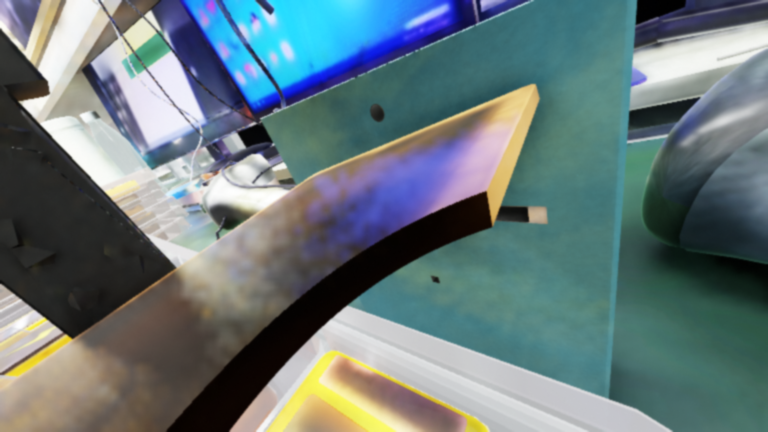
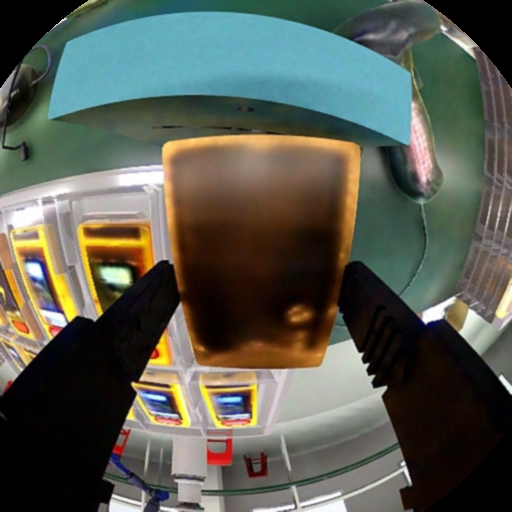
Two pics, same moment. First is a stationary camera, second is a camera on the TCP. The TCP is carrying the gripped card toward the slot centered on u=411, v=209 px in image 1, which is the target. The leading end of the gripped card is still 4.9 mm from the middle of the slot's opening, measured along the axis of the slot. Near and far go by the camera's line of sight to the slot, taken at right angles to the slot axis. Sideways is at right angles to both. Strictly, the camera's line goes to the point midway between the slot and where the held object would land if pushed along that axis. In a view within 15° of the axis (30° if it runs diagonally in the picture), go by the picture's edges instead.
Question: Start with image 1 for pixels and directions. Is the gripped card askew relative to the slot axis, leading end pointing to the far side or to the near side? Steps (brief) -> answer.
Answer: If it were straight, the gripped card would be seen about 42° from end-on
It's seen about 37° from end-on
Its tail end leans 42 - 37 = 5° to the near side, so its leading end points to the far side
=> far side
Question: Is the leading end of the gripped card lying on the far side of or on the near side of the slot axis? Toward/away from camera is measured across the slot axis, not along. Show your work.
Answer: Image 1: leading end at (392, 146), slot at (411, 209)
Image 2: leading end at (261, 135), slot at (240, 129)
Let g be the gap along the axis, d the offset away from image 1's camera, and s the offset downward in image 1
s ≈ -13.9 mm
In image 1 it looks -7.0 mm out along the axis: 0.74 g + 0.66 d + 0.09 s = -7.0
In image 2 it looks 5.7 mm across the axis (right is positive): -0.88 d + 0.48 s = 5.7
Solving: g = 4.8 mm, d = -14.1 mm
=> near side
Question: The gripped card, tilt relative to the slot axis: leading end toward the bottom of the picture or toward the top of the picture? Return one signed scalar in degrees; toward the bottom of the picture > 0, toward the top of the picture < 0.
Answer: -3
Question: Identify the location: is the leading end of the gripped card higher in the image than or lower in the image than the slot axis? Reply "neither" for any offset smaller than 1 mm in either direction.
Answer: higher
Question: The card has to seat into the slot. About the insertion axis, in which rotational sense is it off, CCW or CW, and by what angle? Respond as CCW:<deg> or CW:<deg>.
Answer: CCW:9
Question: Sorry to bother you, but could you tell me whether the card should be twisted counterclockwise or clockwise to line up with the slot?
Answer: Clockwise
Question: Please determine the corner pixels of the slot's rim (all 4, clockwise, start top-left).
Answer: (340, 202), (527, 207), (529, 222), (344, 211)
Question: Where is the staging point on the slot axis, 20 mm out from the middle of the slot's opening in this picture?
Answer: (364, 259)
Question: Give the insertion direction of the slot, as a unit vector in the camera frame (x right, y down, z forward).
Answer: [0.57, -0.56, 0.60]
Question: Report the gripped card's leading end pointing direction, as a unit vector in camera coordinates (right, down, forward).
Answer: [0.49, -0.56, 0.67]
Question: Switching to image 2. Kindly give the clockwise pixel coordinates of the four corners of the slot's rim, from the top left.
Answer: (159, 126), (318, 141), (314, 142), (162, 128)
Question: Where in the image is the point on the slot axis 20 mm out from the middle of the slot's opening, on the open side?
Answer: (234, 184)
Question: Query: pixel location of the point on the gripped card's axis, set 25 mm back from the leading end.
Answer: (261, 225)
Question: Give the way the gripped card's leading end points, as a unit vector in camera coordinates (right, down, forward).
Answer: [0.00, -0.92, -0.39]
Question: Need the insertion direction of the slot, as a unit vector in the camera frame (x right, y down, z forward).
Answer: [0.11, -0.92, -0.38]
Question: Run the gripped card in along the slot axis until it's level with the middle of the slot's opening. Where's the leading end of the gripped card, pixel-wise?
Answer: (263, 118)
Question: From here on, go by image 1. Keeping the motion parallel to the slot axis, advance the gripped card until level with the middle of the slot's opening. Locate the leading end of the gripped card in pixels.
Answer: (404, 137)
